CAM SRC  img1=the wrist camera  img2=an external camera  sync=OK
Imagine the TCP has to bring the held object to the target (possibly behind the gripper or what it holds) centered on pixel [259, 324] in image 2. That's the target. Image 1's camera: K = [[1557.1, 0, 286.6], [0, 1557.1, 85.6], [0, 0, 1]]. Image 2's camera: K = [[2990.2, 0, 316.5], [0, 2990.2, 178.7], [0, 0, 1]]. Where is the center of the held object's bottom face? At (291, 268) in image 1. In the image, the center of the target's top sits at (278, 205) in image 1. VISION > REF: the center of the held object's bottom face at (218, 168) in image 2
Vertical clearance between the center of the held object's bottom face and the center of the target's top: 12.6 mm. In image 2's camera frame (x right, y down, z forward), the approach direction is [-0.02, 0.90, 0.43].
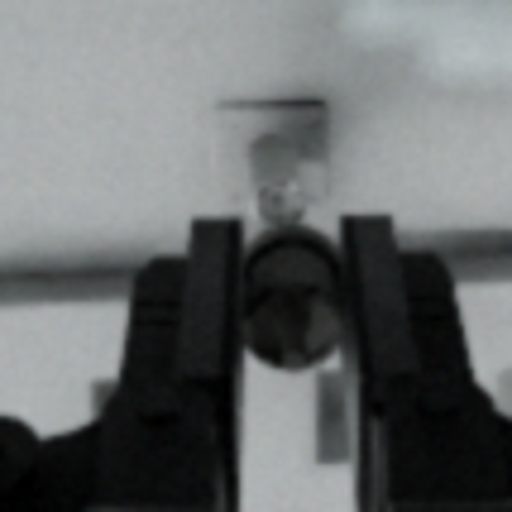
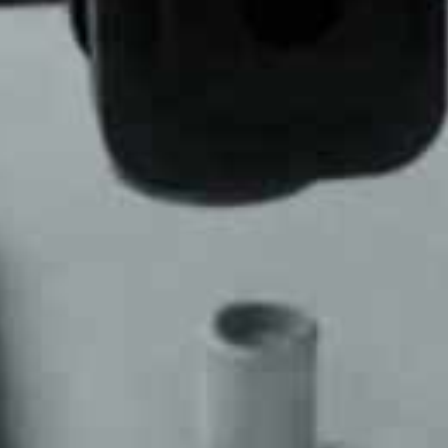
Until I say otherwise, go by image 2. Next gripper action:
Swing the held object's back end 4.0 degrees closer to the camera, pivoting on its leading end. Shift the held object 2.9 mm right and 1.2 mm farther from the camera. Then slide it straight on.
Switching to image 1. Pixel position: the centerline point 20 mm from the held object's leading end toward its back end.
(293, 351)
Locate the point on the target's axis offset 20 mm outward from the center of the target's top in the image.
(290, 278)
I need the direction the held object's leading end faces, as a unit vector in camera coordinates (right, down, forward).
[-0.01, -0.42, 0.91]
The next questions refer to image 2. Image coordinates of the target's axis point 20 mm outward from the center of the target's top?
(263, 60)
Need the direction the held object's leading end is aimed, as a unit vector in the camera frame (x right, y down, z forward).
[-0.01, 0.93, 0.37]
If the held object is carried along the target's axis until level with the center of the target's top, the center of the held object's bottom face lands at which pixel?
(217, 331)
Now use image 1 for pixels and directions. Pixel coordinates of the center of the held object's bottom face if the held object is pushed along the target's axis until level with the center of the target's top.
(284, 223)
